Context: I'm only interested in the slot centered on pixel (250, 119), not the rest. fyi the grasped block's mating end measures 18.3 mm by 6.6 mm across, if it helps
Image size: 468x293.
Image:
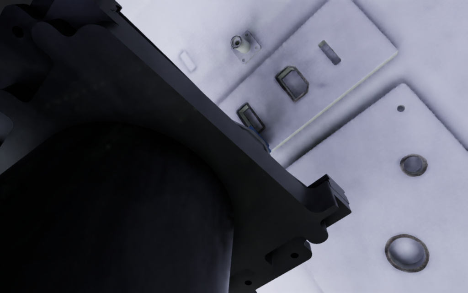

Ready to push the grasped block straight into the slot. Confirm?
Not yet. Tilt the grasped block's back end 18 deg toward the top of the picture and 15 deg to the far side, pivoting on its leading end. Move the grasped block 12 mm toward the top of the picture and 7 mm to the far side. Then push it straight in.
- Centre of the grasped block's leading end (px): (256, 138)
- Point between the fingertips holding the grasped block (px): (249, 142)
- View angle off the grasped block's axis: 21 deg
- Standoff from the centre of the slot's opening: 5 mm
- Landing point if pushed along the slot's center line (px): (259, 138)
